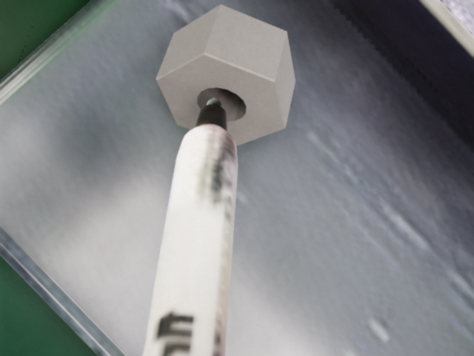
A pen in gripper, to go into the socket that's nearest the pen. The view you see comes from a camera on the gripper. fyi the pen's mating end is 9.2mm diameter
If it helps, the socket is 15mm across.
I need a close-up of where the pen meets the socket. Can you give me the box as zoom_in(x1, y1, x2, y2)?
zoom_in(120, 40, 300, 220)
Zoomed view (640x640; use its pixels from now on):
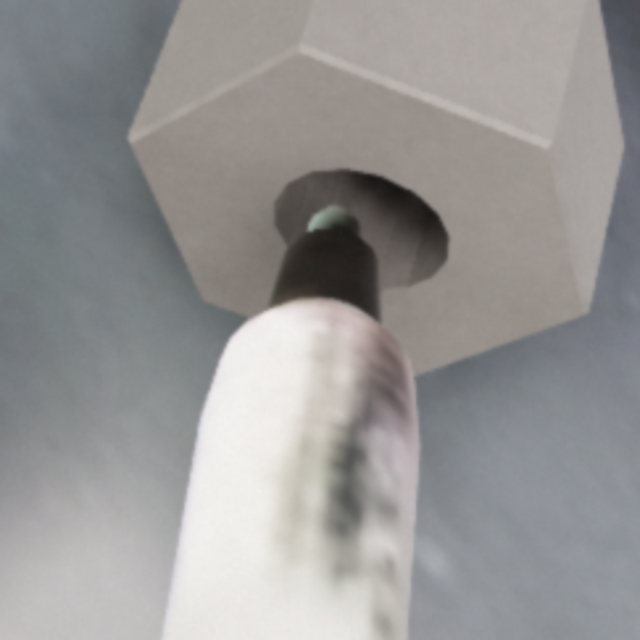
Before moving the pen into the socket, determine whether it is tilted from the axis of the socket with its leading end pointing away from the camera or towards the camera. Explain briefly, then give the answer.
Leading end at x=336, y=213
30 mm back along its center line: x=304, y=481
If it were straight, that would be at x=243, y=515
The difference has a component of 40.5 px towards the camera
At about 6.72 px/mm, that's 40.5 / 6.72 = 6.0 mm
Its tail end leans asin(6.0 / 30) = 12° that way, so its leading end points away from the camera
Final answer: Away
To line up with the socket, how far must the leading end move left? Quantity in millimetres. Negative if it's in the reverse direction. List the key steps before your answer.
Leading end at x=336, y=213, socket at x=361, y=231
Gap along the axis ≈ 0.6 mm
Pushed straight in, it lands at x=338, y=208
Its miss has a component of 28.4 px left
Scale that way ≈ 11.97 px/mm
Offset = 28.4 / 11.97 = 2.4 mm
Final answer: -2.4
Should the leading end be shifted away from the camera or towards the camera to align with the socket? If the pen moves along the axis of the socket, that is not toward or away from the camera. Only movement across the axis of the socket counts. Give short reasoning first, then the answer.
Leading end at x=336, y=213, socket at x=361, y=231
Gap along the axis ≈ 0.6 mm
Pushed straight in, it lands at x=338, y=208
Its miss has a component of 15.3 px towards the camera
Scale that way ≈ 7.46 px/mm
Offset = 15.3 / 7.46 = 2.1 mm
Final answer: Away
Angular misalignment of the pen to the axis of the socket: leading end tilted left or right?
Left
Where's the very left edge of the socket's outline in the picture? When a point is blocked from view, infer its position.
x=273, y=204
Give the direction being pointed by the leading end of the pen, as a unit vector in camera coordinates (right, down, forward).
[0.05, -0.74, 0.67]
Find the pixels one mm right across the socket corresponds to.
11.9
